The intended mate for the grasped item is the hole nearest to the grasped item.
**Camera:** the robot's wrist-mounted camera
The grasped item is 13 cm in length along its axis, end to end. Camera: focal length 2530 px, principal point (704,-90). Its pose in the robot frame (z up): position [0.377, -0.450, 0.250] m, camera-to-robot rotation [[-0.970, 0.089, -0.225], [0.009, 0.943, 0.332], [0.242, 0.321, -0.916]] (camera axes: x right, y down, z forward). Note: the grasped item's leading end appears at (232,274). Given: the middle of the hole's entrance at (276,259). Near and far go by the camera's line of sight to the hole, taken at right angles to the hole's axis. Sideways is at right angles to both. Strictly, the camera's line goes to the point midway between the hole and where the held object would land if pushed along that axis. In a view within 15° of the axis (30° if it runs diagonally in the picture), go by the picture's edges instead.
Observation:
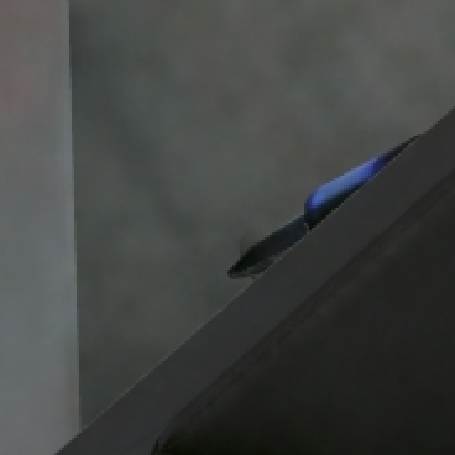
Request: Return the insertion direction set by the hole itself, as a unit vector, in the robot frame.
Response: [0.48, 0.76, -0.44]
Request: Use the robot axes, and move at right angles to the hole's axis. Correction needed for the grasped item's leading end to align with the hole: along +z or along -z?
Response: -z
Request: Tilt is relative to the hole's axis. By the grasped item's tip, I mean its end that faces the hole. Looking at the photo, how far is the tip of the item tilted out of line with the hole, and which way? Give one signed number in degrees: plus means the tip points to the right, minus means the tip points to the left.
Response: -16.2°
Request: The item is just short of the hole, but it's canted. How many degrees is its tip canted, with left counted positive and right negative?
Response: +16.2°
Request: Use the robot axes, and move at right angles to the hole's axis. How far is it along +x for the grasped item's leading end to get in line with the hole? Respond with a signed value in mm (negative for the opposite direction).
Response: -4.1
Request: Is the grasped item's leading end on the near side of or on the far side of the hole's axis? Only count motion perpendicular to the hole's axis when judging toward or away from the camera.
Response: near side
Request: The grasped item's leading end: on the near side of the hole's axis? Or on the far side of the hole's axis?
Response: near side
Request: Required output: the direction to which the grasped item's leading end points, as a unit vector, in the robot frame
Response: [0.67, 0.55, -0.50]
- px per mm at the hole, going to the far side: 10.1
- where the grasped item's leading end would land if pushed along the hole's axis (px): (222,286)
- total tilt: 16.3 deg
